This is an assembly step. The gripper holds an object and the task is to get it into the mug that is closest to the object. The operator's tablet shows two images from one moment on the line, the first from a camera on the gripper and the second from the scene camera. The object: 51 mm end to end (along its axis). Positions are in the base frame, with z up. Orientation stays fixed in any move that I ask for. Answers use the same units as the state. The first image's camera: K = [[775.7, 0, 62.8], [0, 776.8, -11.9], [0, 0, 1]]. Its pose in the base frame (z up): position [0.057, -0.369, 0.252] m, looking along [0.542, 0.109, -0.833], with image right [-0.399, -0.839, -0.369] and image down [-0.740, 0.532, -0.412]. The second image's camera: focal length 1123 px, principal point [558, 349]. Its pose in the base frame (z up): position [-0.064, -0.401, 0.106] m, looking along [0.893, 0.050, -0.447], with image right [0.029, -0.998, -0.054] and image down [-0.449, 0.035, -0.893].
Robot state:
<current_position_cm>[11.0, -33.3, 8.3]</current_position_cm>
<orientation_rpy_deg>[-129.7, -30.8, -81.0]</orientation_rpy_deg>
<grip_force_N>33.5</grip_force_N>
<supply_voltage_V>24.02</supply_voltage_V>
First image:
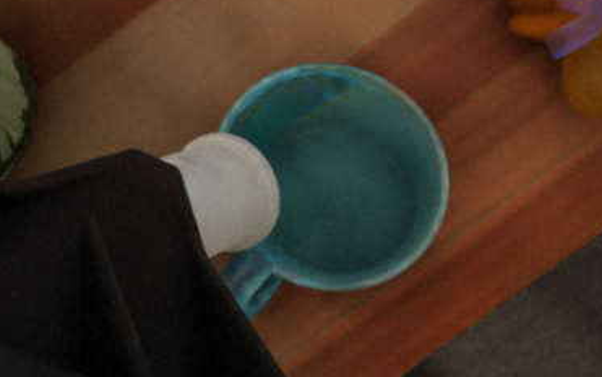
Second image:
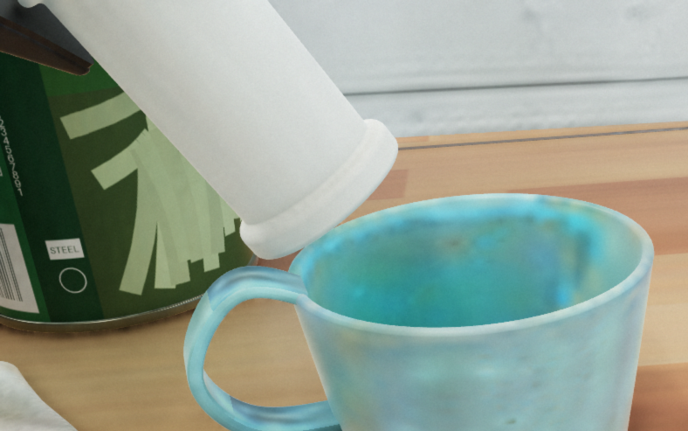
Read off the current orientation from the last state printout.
[-129.7, -30.8, -81.0]

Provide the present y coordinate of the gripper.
-33.3

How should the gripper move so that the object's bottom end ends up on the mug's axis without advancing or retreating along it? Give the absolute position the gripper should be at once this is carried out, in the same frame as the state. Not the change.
[10.4, -35.6, 8.3]
